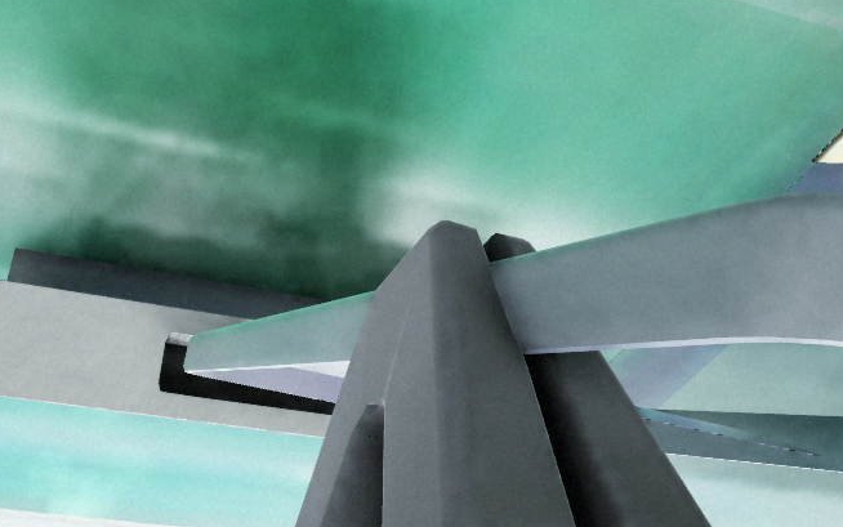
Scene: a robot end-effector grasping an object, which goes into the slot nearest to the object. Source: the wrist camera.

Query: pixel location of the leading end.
(354, 388)
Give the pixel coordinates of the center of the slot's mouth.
(349, 388)
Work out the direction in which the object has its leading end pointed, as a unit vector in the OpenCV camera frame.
[-0.35, 0.14, 0.93]
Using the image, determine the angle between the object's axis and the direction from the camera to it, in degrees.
20°
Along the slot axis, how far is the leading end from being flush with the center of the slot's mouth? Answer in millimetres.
4 mm
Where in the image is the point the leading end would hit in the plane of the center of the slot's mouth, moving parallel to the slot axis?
(349, 388)
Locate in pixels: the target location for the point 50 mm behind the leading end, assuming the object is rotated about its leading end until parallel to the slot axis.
(437, 385)
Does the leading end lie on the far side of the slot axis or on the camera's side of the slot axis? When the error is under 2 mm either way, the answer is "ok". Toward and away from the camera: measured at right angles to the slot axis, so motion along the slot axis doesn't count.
ok
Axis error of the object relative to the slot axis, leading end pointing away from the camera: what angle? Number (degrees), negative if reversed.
-4
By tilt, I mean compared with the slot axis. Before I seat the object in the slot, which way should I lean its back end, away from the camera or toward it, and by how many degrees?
Toward the camera, by 4 degrees.
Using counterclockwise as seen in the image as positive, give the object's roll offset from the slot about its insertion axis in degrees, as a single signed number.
-3
